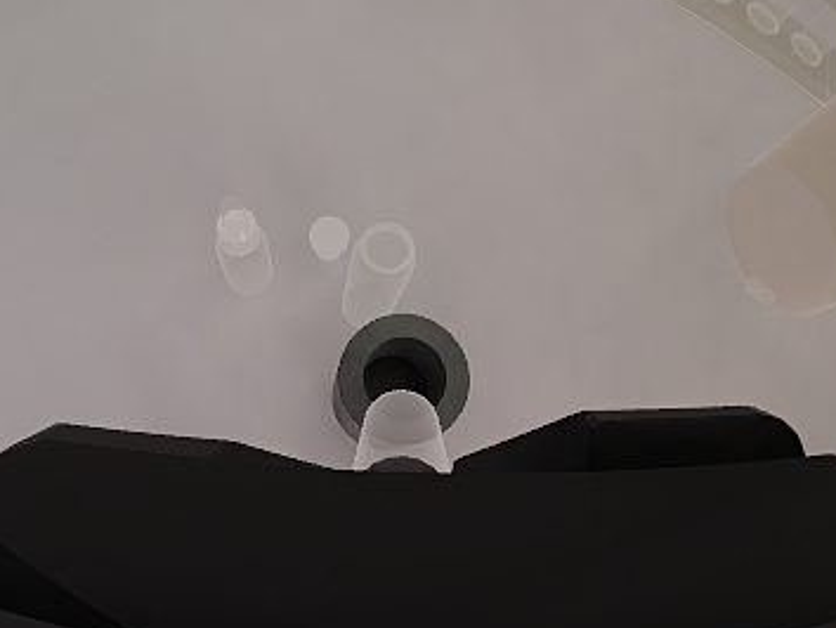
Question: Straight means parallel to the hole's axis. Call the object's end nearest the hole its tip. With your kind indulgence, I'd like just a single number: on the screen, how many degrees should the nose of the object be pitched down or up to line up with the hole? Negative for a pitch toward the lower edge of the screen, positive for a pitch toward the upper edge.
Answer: -19°
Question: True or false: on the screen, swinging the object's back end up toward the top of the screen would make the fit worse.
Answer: False
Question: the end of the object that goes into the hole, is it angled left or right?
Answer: right
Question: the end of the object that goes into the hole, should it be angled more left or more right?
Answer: left
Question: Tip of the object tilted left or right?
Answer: Right
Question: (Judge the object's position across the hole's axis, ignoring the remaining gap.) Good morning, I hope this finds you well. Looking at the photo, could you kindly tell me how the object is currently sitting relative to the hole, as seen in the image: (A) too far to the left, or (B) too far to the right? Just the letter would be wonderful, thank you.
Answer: A
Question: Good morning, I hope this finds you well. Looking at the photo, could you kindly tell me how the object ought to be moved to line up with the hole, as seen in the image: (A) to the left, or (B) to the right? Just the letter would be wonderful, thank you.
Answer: B
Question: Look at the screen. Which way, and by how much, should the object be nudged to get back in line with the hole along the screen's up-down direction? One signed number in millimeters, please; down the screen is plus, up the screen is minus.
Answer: -14.1 mm
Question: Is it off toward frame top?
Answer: No
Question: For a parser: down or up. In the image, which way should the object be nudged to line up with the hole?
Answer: up
